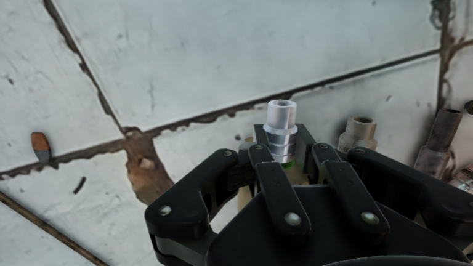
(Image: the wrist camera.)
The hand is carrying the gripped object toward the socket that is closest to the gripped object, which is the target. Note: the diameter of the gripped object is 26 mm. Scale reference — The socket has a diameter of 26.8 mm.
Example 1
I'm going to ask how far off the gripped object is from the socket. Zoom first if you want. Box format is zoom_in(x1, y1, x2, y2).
zoom_in(210, 80, 320, 190)
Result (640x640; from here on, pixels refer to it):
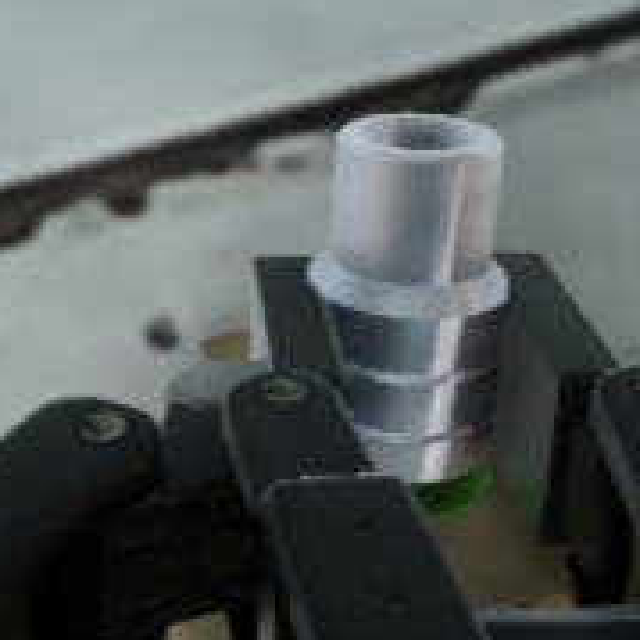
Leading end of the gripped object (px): [394, 436]
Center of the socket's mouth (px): [389, 462]
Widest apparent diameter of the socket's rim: 197 px
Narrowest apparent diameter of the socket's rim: 98 px
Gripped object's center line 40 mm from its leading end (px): [418, 150]
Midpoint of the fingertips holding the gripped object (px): [390, 319]
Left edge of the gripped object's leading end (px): [298, 426]
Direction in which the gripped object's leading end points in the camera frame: [0.00, 0.92, 0.40]
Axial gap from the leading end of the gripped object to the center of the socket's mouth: 5.8 mm
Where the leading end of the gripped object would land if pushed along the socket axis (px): [391, 473]
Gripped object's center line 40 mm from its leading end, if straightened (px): [415, 151]

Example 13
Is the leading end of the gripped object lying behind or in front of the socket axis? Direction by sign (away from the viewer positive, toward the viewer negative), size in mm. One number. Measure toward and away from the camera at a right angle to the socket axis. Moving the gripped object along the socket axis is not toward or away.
-2.8

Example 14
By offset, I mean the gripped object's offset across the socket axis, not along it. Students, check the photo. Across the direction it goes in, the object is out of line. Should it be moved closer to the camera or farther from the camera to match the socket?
Farther
